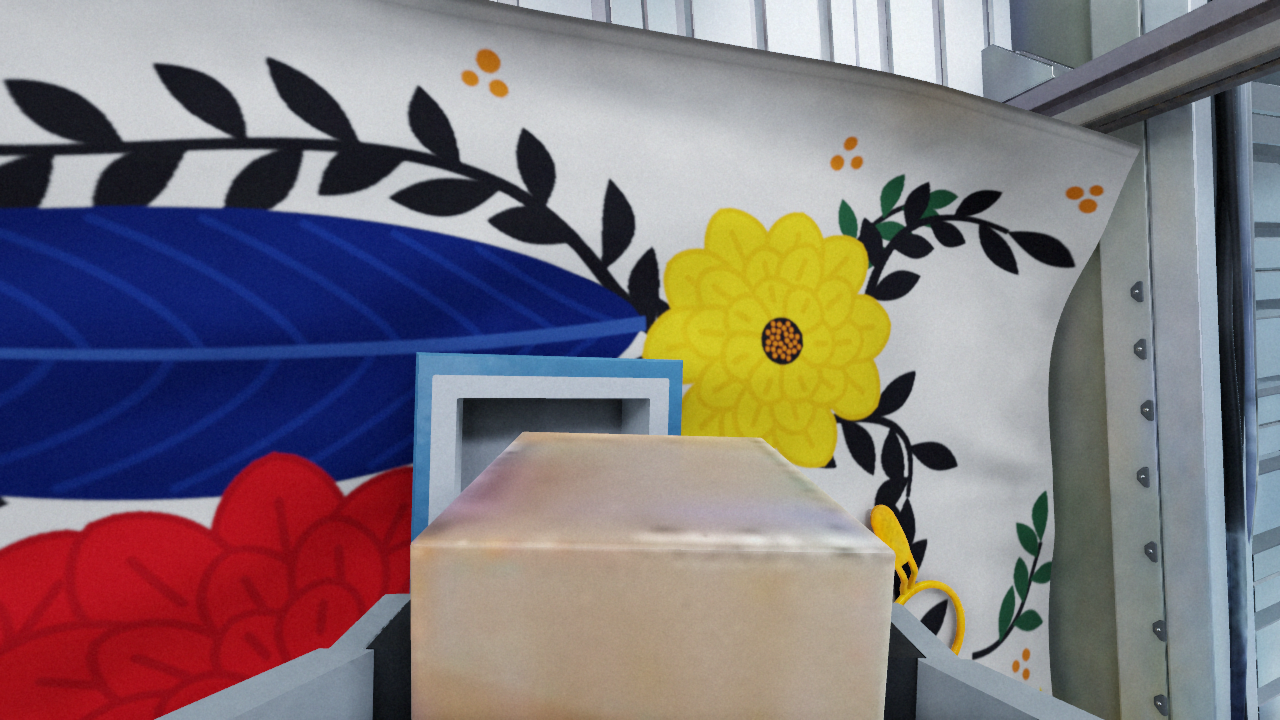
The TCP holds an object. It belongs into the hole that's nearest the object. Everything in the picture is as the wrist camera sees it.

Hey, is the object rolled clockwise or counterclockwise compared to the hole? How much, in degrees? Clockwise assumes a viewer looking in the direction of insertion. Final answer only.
Counterclockwise, 0.5 deg
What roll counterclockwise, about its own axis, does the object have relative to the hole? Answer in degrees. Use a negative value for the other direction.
0.5
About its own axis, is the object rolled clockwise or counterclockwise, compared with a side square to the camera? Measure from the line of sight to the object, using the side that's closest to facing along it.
Clockwise
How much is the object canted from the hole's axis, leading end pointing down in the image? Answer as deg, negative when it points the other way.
-3.9
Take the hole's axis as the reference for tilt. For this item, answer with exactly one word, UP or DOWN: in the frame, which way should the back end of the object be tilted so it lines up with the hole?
UP
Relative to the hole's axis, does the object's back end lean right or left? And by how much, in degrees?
Left, 16.6 deg
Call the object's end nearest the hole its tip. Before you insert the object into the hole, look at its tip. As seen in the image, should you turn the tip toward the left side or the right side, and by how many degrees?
The left side, 16.6 degrees
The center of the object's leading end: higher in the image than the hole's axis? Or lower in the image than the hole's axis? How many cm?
Lower, 0.55 cm
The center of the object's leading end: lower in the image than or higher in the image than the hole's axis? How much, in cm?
Lower, 0.55 cm
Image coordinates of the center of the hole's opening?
[556, 494]
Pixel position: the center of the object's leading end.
[639, 550]
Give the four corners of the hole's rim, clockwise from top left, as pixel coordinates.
[456, 398], [650, 398], [645, 578], [451, 603]
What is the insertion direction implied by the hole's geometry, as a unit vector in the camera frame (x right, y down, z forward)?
[-0.31, -0.01, 0.95]
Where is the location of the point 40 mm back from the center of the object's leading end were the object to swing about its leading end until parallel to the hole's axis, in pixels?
[712, 647]
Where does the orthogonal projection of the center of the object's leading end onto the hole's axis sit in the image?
[576, 536]
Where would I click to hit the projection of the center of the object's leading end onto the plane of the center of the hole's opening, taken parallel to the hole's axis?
[605, 506]
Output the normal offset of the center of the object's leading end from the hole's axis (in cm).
1.66 cm
